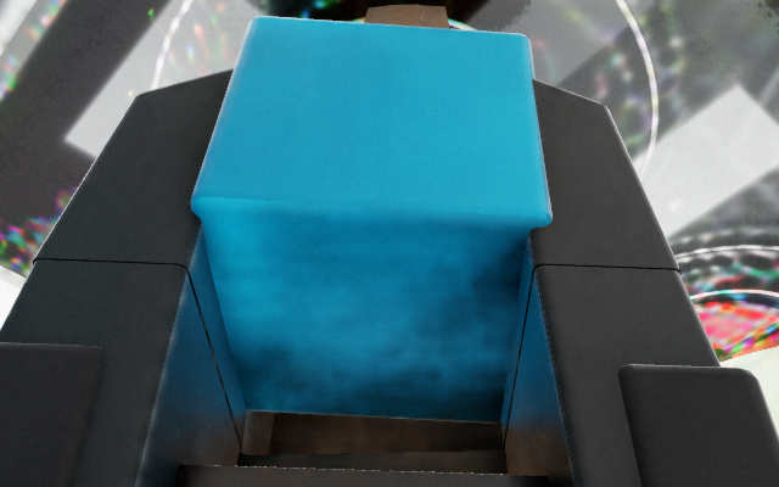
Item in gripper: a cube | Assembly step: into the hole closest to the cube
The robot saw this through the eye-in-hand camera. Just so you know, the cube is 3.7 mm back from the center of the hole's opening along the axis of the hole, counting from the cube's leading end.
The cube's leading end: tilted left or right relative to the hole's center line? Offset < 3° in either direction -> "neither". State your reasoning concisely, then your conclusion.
Leading end at (372, 312)
20 mm back along its center line: (382, 183)
If it were straight, that would be at (361, 180)
The difference has a component of 20.2 px right
At about 9.88 px/mm, that's 20.2 / 9.88 = 2.0 mm
Its rear end leans asin(2.0 / 20) = 6° that way, so its leading end points left
=> left
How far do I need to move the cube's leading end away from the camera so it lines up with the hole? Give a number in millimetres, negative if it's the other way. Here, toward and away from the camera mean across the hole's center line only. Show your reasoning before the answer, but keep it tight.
Leading end at (372, 312), hole at (392, 335)
Gap along the axis ≈ 3.7 mm
Pushed straight in, it lands at (373, 332)
Its miss has a component of 3.8 px away from the camera
Scale that way ≈ 6.36 px/mm
Offset = 3.8 / 6.36 = 0.6 mm
=> -0.6
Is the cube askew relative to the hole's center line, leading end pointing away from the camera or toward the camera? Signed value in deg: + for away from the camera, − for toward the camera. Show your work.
Leading end at (372, 312)
20 mm back along its center line: (382, 183)
If it were straight, that would be at (361, 180)
The difference has a component of 3.2 px toward the camera
At about 6.27 px/mm, that's 3.2 / 6.27 = 0.5 mm
Its rear end leans asin(0.5 / 20) = 1° that way, so its leading end points away from the camera
=> 1
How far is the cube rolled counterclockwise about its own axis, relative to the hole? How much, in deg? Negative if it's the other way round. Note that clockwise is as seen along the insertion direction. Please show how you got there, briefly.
Across its leading end, its midline runs from (243, 301) to (500, 322)
Matched to the hole, that would run from (243, 303) to (500, 321)
So it's rolled about 1° clockwise
=> -1
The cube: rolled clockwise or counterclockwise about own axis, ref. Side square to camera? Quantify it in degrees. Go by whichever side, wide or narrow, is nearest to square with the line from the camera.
1° clockwise
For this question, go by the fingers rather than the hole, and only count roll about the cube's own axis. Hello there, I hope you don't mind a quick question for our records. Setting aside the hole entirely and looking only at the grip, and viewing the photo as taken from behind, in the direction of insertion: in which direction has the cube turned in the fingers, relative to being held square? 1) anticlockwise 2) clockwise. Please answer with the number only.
2
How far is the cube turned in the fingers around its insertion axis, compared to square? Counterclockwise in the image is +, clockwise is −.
-3°
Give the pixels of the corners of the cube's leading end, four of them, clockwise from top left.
(264, 212), (495, 231), (506, 436), (217, 412)
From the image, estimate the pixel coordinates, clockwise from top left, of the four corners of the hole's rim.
(275, 240), (518, 239), (541, 456), (234, 453)
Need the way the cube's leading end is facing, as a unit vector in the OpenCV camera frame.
[-0.06, 0.71, 0.70]
